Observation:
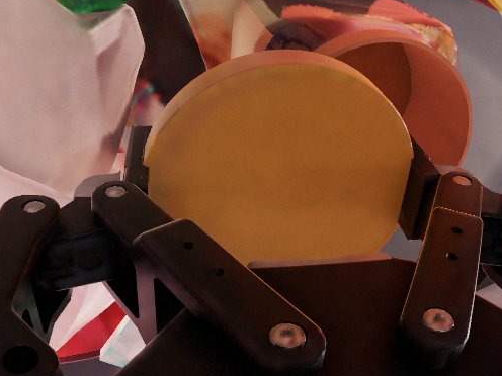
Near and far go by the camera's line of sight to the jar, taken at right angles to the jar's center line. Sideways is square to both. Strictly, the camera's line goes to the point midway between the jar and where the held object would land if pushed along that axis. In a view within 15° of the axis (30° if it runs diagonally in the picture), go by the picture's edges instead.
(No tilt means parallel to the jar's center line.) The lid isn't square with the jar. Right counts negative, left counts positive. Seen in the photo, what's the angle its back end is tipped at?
1.6°

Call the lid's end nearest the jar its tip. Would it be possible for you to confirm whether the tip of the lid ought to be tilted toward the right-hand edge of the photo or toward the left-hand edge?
It ought to be tilted toward the left-hand edge.

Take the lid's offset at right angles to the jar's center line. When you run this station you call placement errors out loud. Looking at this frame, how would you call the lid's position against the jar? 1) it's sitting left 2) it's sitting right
1
